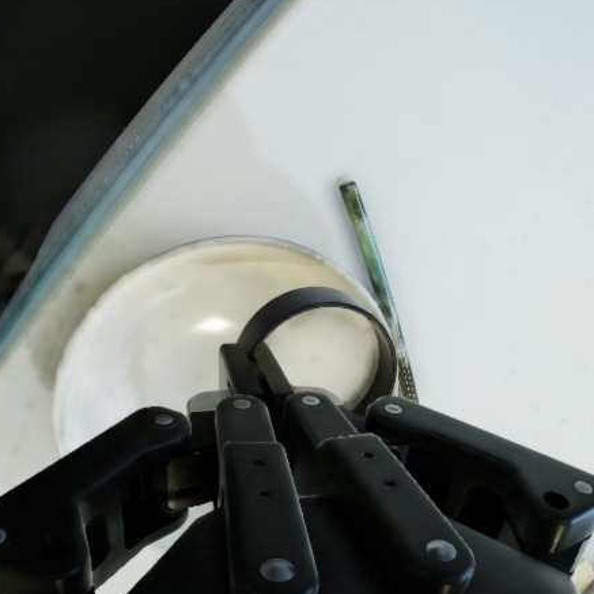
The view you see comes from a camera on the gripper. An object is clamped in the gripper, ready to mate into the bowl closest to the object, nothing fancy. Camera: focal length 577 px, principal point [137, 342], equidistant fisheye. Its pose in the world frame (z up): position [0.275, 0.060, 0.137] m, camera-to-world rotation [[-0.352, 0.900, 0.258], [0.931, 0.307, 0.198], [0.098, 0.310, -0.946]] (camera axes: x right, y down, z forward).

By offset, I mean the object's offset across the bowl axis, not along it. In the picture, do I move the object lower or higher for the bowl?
Move it lower in the picture.
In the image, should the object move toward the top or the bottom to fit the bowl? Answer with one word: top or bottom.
bottom
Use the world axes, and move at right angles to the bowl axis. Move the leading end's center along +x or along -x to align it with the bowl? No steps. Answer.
+x
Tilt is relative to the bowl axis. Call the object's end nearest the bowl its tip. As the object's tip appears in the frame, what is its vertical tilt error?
Tip tilted up
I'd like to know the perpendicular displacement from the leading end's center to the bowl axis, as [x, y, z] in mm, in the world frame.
[37.7, -0.3, 0.0]
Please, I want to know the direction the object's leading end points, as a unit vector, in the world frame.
[-0.11, 0.01, -0.99]
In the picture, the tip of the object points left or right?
right
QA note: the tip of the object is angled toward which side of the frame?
Right
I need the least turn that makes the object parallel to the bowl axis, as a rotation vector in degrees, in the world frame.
[-1, -6, 0]
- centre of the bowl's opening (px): [233, 418]
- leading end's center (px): [307, 361]
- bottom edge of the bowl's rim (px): [221, 555]
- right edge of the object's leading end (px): [378, 359]
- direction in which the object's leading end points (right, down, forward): [-0.05, -0.40, 0.91]
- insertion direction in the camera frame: [-0.10, -0.31, 0.95]
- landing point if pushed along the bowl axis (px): [274, 330]
